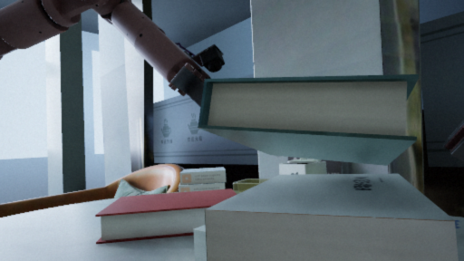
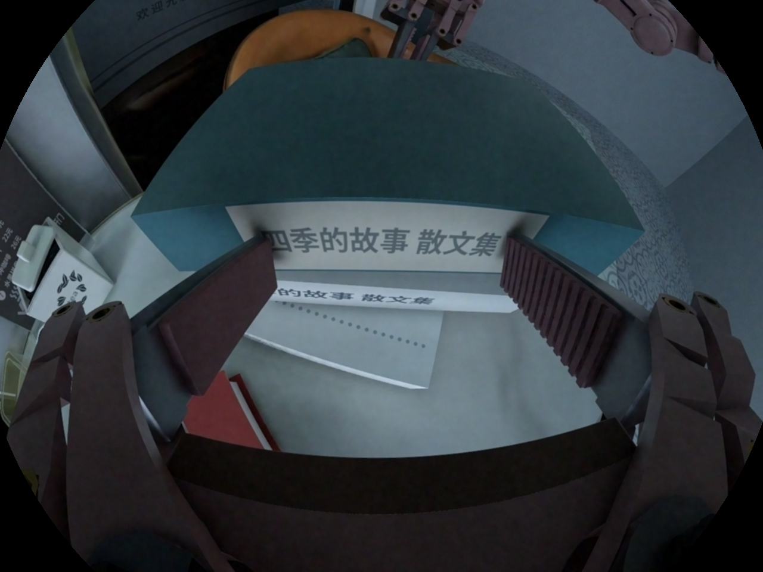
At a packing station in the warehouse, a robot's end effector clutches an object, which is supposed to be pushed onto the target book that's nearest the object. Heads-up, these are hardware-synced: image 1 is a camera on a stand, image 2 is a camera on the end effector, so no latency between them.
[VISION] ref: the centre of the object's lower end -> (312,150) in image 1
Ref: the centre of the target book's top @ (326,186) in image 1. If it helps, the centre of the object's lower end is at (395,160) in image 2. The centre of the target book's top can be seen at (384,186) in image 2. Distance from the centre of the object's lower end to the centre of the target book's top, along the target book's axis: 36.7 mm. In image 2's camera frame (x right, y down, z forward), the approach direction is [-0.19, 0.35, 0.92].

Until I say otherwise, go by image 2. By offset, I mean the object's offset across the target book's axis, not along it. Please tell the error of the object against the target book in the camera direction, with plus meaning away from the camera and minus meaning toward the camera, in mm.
-11.7 mm
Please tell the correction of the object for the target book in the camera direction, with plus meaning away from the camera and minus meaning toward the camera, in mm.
+11.7 mm
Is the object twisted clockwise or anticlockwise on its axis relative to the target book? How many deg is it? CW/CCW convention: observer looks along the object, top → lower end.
1° clockwise
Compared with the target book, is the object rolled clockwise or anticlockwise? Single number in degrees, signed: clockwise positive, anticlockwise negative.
1
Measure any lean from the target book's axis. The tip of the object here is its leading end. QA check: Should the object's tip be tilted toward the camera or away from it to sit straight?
The tip should be tilted 5° away from the camera.
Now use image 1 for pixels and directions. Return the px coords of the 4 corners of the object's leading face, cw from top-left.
(197,128), (416,140), (387,165), (270,155)
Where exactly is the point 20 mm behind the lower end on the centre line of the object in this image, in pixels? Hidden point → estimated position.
(314,132)
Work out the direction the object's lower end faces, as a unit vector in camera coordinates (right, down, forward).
[-0.12, 0.98, -0.14]
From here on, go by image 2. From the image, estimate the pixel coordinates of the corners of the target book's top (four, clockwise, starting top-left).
(253,114), (498,150), (540,298), (193,275)
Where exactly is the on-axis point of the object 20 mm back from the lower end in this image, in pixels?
(397,132)
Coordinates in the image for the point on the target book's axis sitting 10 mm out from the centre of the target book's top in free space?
(387,176)
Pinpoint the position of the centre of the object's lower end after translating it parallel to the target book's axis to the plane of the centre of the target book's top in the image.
(382,198)
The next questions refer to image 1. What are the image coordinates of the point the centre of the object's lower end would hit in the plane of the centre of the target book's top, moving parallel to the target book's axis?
(315,186)
